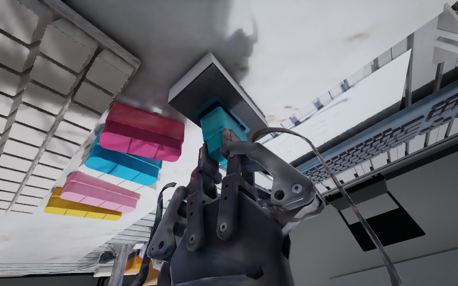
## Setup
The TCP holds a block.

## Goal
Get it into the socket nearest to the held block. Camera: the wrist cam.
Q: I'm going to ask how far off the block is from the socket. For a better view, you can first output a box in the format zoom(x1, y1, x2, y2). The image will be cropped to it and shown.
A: zoom(170, 80, 270, 180)
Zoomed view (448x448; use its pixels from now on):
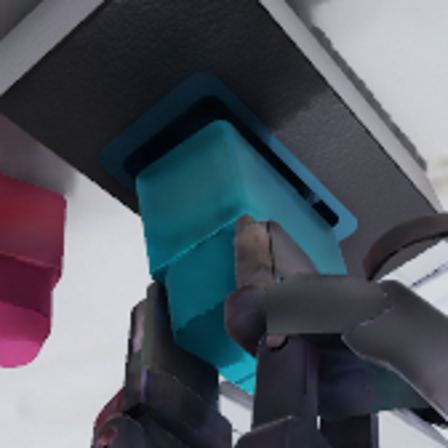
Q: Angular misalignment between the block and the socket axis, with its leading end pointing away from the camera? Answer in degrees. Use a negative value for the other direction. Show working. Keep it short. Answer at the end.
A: Leading end at [241, 207]
10 mm back along its center line: [247, 231]
If it were straight, that would be at [246, 229]
The difference has a component of 1.9 px away from the camera
At about 2.49 px/mm, that's 1.9 / 2.49 = 0.8 mm
Its tail end leans asin(0.8 / 10) = 5° that way, so its leading end points towards the camera
Answer: -5
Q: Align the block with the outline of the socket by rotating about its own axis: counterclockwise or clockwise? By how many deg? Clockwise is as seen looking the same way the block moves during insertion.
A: Counterclockwise, 3°
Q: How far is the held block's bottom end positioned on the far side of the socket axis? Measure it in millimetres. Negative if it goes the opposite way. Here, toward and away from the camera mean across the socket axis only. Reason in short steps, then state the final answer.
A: Leading end at [241, 207], socket at [237, 195]
Gap along the axis ≈ 7.0 mm
Pushed straight in, it lands at [238, 193]
Its miss has a component of 1.5 px towards the camera
Scale that way ≈ 2.48 px/mm
Offset = 1.5 / 2.48 = 0.6 mm
Answer: -0.6
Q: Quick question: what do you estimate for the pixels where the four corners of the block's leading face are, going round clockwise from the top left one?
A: [129, 178], [221, 114], [338, 232], [257, 280]
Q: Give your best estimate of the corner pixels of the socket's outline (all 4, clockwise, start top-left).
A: [116, 165], [210, 89], [343, 221], [258, 277]
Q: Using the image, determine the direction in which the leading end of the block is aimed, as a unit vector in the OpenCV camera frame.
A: [-0.19, -0.76, 0.62]
